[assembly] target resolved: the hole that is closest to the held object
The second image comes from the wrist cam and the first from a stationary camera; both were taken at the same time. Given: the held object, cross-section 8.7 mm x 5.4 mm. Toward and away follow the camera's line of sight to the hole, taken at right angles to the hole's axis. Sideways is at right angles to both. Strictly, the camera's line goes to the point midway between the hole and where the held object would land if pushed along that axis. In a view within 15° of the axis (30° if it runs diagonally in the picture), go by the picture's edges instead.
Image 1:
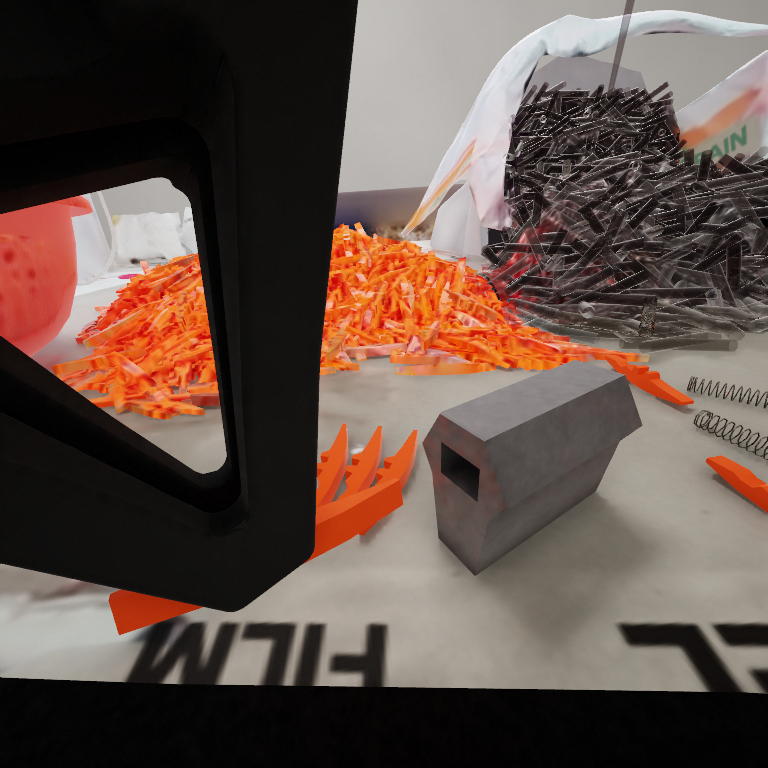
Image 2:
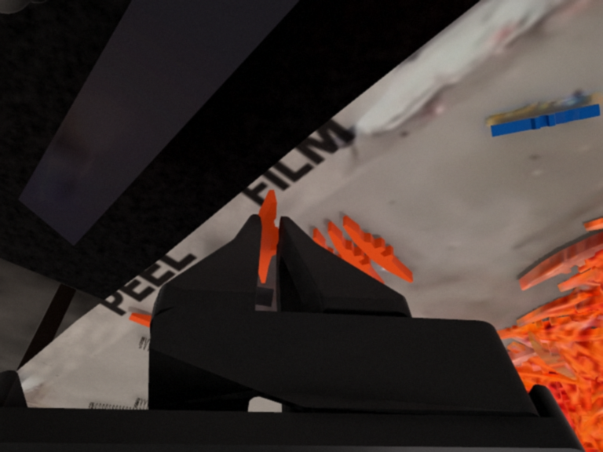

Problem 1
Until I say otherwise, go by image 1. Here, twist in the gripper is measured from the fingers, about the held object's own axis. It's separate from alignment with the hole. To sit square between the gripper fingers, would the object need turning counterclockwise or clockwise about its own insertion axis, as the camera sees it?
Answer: Clockwise
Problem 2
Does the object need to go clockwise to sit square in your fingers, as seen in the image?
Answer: Yes
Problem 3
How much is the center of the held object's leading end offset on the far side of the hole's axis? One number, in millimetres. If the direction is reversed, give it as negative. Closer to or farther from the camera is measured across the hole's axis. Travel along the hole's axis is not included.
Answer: -1.3
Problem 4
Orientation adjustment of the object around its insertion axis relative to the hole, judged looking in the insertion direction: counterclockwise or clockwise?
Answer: clockwise
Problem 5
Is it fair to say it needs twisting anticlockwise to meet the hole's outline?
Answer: No
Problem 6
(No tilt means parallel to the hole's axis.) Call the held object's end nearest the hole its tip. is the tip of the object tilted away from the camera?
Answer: yes
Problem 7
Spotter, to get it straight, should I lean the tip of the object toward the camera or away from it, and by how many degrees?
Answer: Toward the camera, 3°
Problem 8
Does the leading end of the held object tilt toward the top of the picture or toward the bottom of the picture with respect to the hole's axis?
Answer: down
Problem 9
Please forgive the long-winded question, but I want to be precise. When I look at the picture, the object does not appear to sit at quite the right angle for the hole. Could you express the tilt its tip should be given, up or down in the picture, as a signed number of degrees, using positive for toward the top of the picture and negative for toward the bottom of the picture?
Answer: +3°
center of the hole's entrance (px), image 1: [458, 471]
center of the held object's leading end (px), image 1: [400, 491]
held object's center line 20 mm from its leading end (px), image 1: [306, 530]
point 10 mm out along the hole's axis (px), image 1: [423, 488]
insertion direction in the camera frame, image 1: [0.85, -0.27, 0.45]
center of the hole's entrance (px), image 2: [258, 295]
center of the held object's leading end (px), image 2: [261, 277]
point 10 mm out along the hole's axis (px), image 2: [260, 281]
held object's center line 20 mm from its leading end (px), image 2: [266, 247]
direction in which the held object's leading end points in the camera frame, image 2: [-0.15, 0.62, 0.77]
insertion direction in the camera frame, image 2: [-0.15, 0.67, 0.73]
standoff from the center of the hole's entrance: 15.7 mm
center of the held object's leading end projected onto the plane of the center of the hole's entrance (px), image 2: [258, 299]
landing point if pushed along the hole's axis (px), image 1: [458, 463]
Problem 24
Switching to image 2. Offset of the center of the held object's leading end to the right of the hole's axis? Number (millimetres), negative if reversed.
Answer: 0.3
